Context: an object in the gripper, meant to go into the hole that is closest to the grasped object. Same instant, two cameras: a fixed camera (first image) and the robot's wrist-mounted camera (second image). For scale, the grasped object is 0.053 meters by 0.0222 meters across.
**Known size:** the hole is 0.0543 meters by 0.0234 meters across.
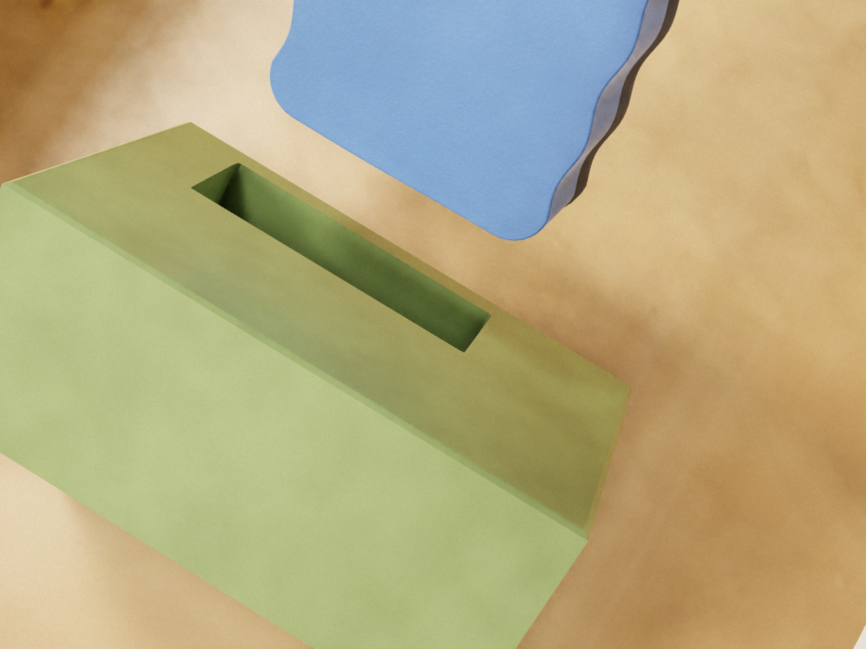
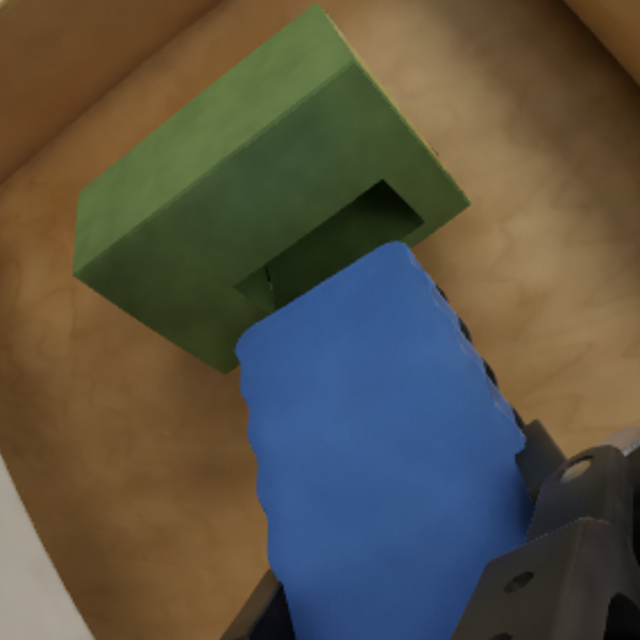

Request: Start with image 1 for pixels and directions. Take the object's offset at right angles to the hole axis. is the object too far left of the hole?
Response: no
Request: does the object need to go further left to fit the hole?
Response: yes
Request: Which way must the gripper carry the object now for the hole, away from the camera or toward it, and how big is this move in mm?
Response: Away from the camera, 1.9 mm.
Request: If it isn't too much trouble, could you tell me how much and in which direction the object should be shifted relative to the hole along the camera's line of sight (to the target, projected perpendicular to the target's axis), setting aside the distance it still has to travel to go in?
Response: 1.9 mm away from the camera
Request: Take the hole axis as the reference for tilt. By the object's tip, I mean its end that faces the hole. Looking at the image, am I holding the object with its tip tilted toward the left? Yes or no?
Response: No
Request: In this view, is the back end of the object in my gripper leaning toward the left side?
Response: Yes
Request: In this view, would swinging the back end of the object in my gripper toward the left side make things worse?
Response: Yes
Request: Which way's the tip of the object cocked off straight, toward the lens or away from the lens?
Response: Away
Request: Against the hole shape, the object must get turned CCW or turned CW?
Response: CCW
